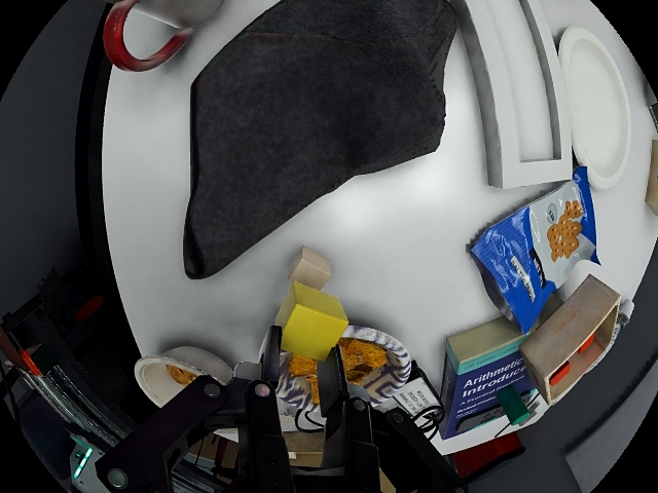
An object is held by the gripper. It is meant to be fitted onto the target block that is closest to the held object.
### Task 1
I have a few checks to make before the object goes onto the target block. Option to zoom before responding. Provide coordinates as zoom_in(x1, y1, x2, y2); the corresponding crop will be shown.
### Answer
zoom_in(220, 210, 390, 380)
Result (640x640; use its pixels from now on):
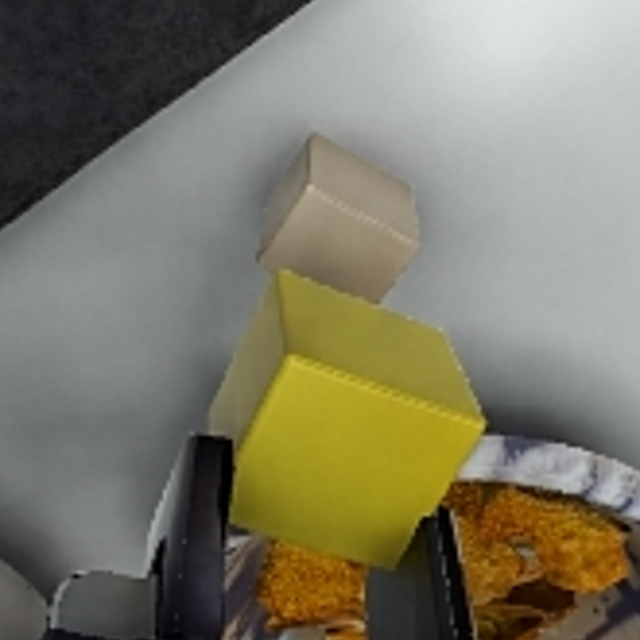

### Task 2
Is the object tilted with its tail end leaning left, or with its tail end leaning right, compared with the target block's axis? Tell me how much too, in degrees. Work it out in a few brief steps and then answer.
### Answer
Leading end at (325, 372)
20 mm back along its center line: (334, 440)
If it were straight, that would be at (317, 453)
The difference has a component of 15.2 px right
At about 6.97 px/mm, that's 15.2 / 6.97 = 2.2 mm
Its tail end leans asin(2.2 / 20) = 6° that way, so its leading end points left
So: Right, 6 degrees

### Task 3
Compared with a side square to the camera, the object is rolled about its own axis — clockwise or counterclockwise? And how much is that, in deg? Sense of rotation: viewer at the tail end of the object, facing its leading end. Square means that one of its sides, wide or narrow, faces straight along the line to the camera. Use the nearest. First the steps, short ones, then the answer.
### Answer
Across its leading end, its midline runs from (240, 341) to (407, 401)
Square to the camera, that would run from (234, 382) to (416, 361)
So it's rolled about 30° clockwise
So: Clockwise, 30 degrees

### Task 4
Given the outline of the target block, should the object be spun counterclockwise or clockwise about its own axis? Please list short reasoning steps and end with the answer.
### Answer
Across its leading end, its midline runs from (240, 341) to (407, 401)
Matched to the target block, that would run from (244, 333) to (402, 408)
So it's rolled about 6° counterclockwise
So: Clockwise

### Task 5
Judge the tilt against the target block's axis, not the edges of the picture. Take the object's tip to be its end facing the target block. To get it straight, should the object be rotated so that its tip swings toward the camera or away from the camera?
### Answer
Toward the camera

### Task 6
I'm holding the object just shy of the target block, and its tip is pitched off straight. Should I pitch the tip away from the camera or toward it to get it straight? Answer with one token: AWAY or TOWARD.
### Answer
TOWARD

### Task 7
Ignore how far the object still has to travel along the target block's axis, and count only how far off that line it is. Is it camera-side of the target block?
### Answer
Yes.

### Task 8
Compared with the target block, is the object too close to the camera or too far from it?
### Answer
Too close

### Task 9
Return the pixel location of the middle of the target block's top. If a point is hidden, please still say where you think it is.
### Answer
(337, 257)

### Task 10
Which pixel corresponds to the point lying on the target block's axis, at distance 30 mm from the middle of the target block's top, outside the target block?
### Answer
(329, 340)

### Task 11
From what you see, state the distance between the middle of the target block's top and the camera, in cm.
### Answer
19.0 cm

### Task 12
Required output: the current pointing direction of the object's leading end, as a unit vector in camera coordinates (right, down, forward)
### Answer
[-0.14, -0.26, 0.95]

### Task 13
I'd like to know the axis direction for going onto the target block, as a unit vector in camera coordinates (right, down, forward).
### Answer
[-0.02, -0.38, 0.93]

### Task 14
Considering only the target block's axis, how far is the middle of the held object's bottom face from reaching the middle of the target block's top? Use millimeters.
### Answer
42.4 mm

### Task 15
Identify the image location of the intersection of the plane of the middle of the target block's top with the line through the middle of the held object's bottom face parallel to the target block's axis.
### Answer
(337, 247)
